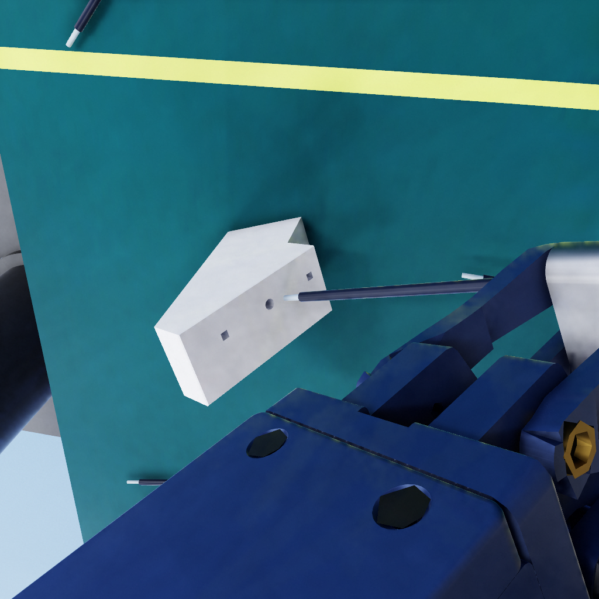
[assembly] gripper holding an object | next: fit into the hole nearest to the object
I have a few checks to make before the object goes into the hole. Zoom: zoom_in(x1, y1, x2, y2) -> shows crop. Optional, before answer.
zoom_in(240, 240, 340, 340)
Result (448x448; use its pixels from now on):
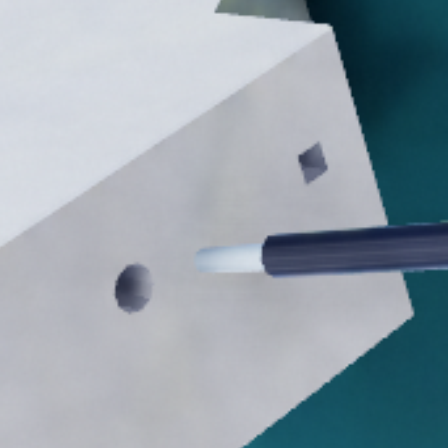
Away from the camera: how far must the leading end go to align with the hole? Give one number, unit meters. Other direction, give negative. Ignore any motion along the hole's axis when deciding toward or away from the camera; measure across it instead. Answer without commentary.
-0.0056
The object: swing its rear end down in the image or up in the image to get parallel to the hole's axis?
down
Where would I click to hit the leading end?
(203, 260)
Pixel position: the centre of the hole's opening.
(134, 288)
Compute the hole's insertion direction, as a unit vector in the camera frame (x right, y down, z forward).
[-0.69, -0.14, 0.71]
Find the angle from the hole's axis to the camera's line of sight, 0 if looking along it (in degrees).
42 degrees
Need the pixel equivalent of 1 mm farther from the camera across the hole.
7.9
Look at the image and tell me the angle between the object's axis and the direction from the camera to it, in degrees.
43 degrees
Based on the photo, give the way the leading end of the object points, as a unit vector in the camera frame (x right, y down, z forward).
[-0.70, 0.04, 0.72]
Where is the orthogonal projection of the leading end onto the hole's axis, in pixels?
(152, 292)
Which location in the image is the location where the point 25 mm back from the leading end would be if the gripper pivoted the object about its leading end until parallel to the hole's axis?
(392, 299)
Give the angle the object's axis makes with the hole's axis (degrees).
10 degrees
